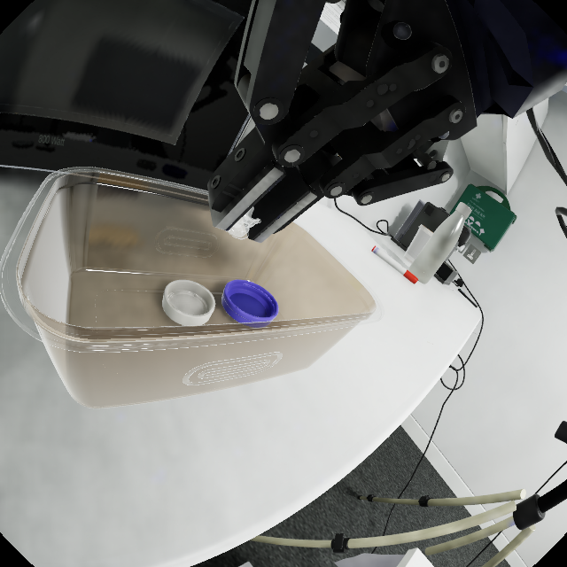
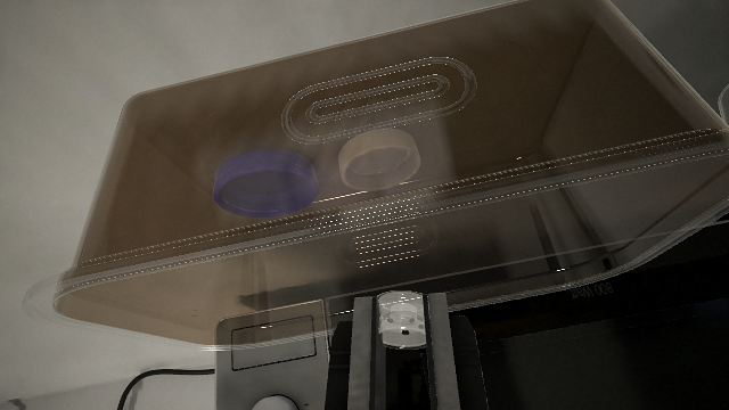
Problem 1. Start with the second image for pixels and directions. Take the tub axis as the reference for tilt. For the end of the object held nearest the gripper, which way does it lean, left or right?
left
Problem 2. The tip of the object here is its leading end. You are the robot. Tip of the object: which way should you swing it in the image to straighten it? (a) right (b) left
b
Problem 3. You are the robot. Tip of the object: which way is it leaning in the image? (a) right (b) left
a
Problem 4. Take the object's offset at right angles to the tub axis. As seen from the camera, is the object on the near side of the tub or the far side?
far
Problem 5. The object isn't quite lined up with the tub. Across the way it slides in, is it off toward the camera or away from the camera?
away
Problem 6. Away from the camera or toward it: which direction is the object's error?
Away from the camera.
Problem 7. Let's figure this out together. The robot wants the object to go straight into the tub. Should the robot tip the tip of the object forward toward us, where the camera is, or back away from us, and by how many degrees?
Forward toward us, 13 degrees.
